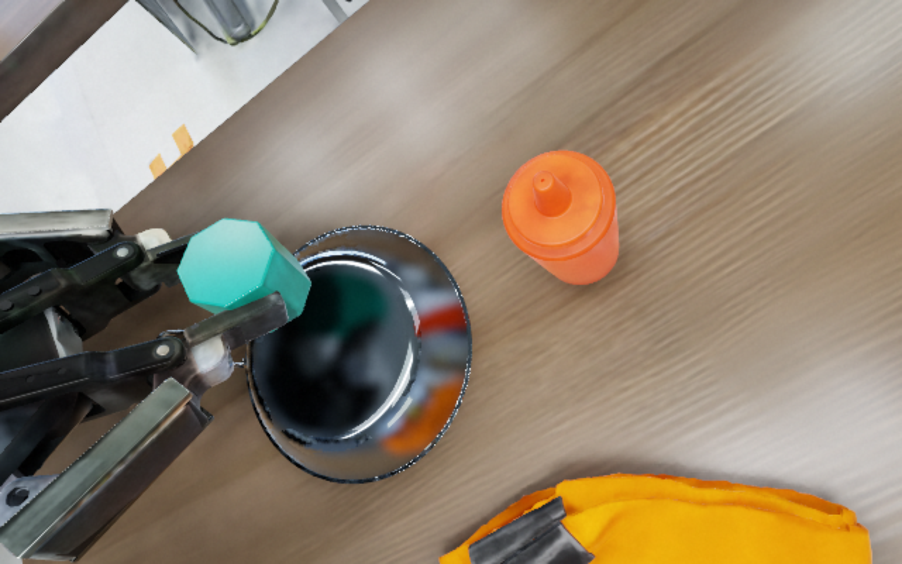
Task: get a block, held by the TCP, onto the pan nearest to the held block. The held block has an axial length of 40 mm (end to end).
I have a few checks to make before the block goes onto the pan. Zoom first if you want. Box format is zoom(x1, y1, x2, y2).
zoom(40, 0, 570, 530)
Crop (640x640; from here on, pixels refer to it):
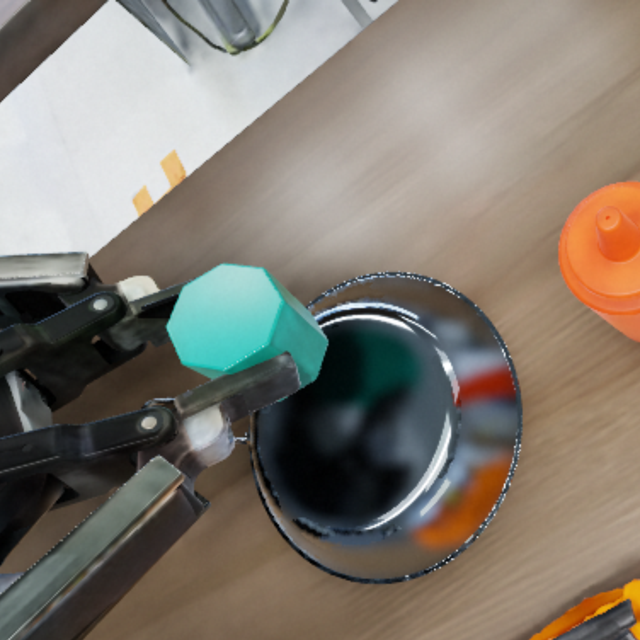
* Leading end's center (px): (279, 353)
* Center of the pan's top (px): (345, 419)
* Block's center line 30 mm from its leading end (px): (239, 325)
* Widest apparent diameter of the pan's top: 226 px
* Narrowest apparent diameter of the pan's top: 191 px
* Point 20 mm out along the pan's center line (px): (314, 416)
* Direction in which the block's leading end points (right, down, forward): [0.10, 0.34, 0.93]
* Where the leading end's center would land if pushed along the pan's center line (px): (308, 360)
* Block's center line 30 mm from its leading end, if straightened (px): (220, 340)
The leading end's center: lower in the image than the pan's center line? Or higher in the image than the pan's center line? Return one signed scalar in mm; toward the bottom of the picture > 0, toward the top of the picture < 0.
-21.4
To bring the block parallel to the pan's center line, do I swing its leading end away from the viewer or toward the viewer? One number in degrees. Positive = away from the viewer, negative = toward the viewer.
-11
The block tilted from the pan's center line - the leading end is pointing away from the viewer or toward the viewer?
Away
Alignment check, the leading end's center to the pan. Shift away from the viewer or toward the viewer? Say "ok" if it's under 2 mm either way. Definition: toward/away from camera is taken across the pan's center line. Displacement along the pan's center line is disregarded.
Toward
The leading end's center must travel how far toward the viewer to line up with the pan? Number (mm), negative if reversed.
23.0
